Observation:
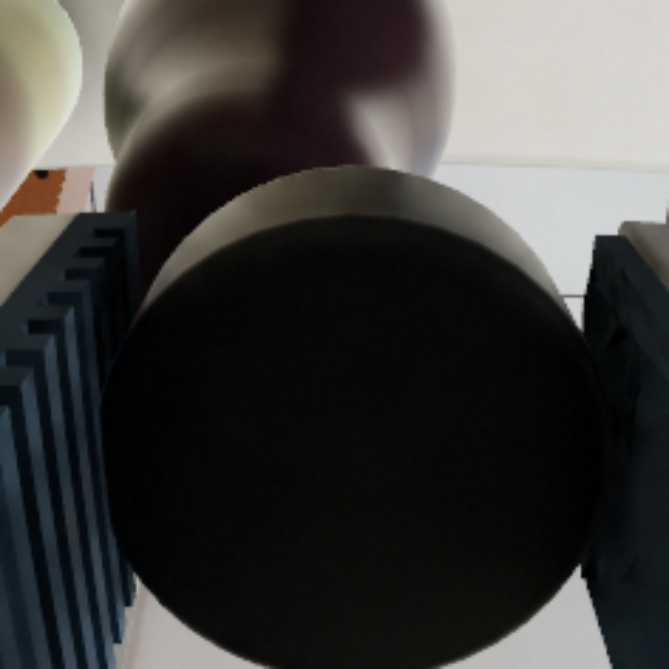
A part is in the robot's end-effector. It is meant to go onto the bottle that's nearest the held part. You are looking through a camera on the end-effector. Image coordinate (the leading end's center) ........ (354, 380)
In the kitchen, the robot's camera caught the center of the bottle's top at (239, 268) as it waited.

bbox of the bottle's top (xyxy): [119, 151, 363, 373]
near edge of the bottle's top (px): (249, 151)
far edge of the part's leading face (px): (328, 565)
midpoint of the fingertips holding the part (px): (354, 374)
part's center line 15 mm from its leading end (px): (354, 482)
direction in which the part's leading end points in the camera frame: [-0.01, -0.45, 0.89]
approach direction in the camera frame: [-0.01, -0.57, 0.82]
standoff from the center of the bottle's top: 17.9 mm
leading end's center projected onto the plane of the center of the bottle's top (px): (354, 271)

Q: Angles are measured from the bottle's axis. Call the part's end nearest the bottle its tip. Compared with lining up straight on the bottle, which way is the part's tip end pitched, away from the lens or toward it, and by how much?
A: Away from the lens, 8°

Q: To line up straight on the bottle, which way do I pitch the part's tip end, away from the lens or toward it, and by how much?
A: Toward the lens, 8°

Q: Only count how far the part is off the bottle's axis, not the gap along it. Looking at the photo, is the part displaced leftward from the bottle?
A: No

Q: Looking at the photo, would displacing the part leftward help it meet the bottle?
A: Yes
